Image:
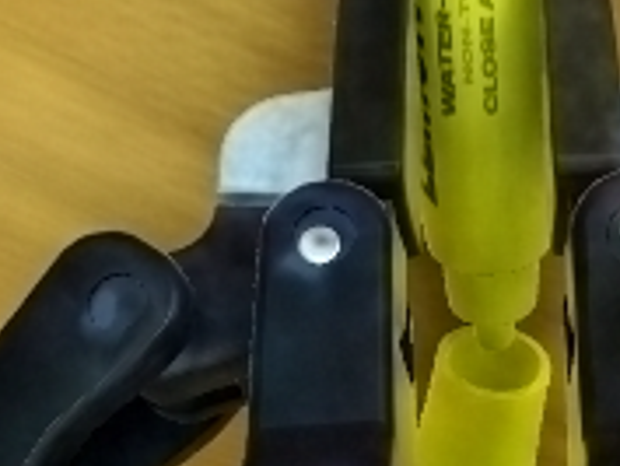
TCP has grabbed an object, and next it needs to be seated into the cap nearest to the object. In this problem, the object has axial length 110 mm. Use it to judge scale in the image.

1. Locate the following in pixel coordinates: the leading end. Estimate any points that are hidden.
(495, 349)
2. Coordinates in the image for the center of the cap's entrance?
(494, 359)
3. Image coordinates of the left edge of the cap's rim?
(447, 349)
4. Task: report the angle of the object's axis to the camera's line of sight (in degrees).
49
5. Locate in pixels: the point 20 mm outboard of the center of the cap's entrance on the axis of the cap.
(518, 244)
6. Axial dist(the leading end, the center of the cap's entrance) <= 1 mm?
yes
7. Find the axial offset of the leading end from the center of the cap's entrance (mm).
0.4
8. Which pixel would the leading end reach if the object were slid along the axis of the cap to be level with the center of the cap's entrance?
(495, 351)
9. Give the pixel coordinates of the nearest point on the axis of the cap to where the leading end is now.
(494, 357)
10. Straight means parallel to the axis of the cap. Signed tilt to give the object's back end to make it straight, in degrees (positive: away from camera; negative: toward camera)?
+2°
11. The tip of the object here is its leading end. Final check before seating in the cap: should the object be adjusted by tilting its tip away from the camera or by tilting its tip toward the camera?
It should be adjusted by tilting its tip 2° toward the camera.
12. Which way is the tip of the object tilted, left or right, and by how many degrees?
Right, 11 degrees
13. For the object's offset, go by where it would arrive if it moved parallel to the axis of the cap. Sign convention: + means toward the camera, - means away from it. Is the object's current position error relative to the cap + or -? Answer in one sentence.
The error is -.
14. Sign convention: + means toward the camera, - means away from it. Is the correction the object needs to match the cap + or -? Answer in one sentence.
The correction is +.
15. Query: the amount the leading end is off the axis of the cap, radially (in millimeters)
1.8
